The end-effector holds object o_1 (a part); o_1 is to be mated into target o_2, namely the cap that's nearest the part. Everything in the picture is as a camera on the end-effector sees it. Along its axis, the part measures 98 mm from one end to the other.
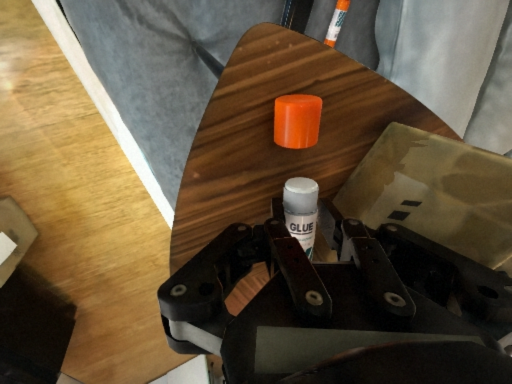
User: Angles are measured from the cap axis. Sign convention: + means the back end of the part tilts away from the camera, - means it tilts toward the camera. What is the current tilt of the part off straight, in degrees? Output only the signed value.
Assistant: -8
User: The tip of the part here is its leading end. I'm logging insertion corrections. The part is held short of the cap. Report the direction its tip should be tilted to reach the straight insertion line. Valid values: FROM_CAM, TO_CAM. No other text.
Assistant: TO_CAM
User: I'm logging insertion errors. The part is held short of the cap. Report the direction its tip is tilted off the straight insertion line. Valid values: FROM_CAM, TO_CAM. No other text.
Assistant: FROM_CAM
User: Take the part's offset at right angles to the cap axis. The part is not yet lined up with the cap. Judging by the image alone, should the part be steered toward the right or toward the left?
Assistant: Toward the left
